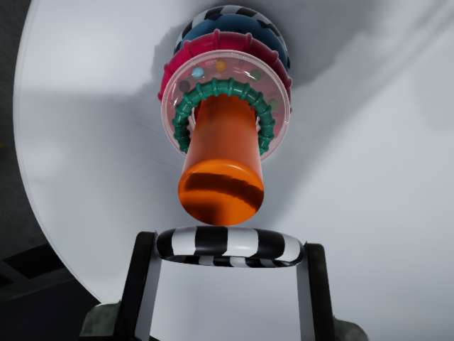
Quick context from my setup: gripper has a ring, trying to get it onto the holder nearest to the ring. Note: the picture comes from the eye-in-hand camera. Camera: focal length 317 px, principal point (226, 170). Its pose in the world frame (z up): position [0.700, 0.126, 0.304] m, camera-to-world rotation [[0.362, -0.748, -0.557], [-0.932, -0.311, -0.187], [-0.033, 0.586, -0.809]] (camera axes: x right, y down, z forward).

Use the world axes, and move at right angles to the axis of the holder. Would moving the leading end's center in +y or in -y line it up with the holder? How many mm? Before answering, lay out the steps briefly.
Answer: Move right ≈ -5.1 mm, along [0.32, -0.95, 0.00]
Move away from the camera ≈ -3.2 mm, along [-0.95, -0.32, 0.00]
y: -5.1 × -0.95 + -3.2 × -0.32 = 5.9 mm
So: +y, 5.9 mm

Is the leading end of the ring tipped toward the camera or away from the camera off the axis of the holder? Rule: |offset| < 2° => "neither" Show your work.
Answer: If it were straight, the ring would be seen about 48° from end-on
It's seen about 81° from end-on
Its back end leans 81 - 48 = 33° away from the camera, so its leading end points toward the camera
So: toward

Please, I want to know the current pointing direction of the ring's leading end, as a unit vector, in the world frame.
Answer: [0.52, 0.17, -0.84]

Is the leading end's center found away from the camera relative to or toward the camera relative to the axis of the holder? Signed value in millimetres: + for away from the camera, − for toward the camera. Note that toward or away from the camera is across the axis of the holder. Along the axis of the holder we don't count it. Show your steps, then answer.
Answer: Leading end at (230, 237), holder at (220, 198)
Gap along the axis ≈ 20.4 mm
Pushed straight on, it lands at (231, 204)
Its miss has a component of 5.3 px away from the camera
Scale that way ≈ 1.62 px/mm
Offset = 5.3 / 1.62 = 3.3 mm
So: 3.3

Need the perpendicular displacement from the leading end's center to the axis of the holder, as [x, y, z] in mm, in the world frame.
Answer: [1.4, 5.8, 0.0]
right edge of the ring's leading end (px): (298, 241)
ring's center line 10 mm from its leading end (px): (228, 262)
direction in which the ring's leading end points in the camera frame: [0.06, -0.93, 0.35]
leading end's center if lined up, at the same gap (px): (218, 231)
